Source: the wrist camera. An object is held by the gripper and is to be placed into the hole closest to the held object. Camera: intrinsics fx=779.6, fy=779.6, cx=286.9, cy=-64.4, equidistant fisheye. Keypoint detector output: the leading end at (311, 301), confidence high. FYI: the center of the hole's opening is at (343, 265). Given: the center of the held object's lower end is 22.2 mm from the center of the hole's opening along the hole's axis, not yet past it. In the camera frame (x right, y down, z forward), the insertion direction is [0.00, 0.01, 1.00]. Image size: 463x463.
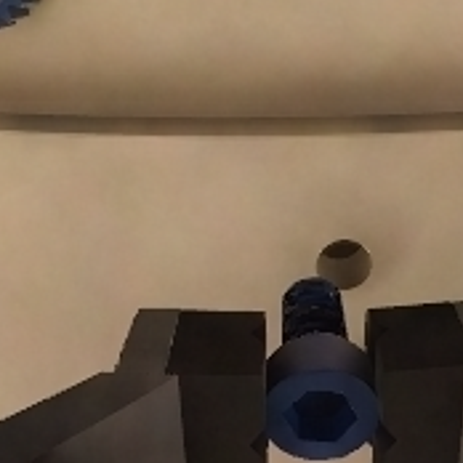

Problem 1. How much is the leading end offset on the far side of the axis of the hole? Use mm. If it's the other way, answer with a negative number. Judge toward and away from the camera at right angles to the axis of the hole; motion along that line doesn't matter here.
-4.9

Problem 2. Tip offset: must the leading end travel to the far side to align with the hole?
yes

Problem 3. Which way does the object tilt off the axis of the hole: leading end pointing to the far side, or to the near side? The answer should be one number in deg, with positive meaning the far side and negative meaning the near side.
-1

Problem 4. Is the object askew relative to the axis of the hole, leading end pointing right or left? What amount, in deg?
0°

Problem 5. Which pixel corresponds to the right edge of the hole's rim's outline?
(371, 262)

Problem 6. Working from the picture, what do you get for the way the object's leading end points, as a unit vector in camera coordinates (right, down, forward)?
[0.00, 0.00, 1.00]

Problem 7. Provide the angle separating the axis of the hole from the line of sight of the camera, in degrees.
24

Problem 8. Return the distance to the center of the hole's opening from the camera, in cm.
13.3 cm

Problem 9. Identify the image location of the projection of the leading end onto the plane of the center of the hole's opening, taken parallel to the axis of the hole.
(307, 243)

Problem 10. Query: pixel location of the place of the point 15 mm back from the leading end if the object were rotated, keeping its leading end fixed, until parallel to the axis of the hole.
(315, 354)

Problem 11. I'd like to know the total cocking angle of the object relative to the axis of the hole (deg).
1
